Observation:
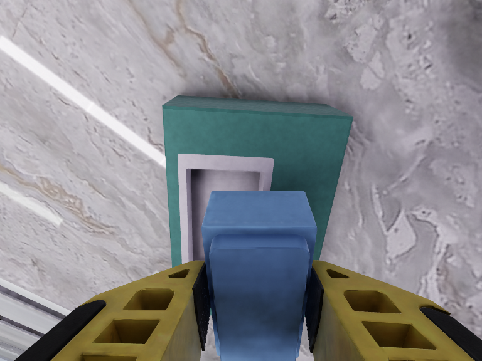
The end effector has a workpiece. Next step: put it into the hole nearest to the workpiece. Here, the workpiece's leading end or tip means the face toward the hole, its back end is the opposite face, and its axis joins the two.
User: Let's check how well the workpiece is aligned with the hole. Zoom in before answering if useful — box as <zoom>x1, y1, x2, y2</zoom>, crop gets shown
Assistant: <zoom>140, 70, 410, 340</zoom>
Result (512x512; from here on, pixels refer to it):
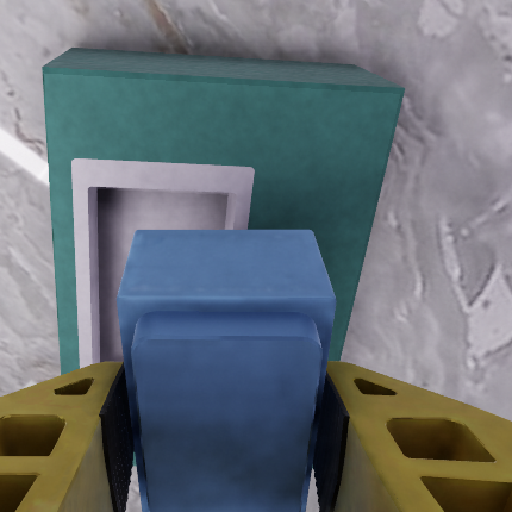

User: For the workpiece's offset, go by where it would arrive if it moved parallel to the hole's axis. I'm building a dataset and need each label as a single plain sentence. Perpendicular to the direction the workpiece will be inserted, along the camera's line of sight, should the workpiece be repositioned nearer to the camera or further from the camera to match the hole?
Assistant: It should be repositioned further from the camera.

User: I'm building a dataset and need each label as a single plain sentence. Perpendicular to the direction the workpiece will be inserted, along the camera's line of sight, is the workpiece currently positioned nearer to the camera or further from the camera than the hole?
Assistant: It is positioned nearer to the camera.

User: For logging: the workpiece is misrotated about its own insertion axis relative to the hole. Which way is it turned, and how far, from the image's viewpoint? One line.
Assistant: counterclockwise 5 degrees

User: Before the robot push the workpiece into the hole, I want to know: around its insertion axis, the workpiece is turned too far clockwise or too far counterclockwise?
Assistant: Too far counterclockwise

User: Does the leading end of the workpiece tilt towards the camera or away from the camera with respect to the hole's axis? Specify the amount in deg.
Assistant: Towards, 4 deg

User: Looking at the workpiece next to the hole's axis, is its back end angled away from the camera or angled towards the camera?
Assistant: Away

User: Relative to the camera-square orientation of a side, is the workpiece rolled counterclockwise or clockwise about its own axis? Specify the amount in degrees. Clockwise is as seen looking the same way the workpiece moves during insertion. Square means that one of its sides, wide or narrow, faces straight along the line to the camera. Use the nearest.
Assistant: Clockwise, 1 deg

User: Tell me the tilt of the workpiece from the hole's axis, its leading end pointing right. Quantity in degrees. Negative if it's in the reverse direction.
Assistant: 4

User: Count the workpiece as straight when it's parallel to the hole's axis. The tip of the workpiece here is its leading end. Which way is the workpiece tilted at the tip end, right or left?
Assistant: Right

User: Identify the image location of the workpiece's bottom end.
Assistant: (222, 361)

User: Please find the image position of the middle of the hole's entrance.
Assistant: (158, 308)

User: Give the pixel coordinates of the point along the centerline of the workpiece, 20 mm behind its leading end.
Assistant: (223, 448)

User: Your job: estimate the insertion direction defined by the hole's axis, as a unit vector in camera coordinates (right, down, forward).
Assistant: [-0.03, -0.42, 0.91]

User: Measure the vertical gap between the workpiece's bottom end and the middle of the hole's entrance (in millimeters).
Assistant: 26.9 mm

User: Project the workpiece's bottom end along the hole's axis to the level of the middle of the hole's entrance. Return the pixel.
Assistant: (212, 288)

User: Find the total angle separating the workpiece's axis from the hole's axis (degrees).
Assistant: 6 deg
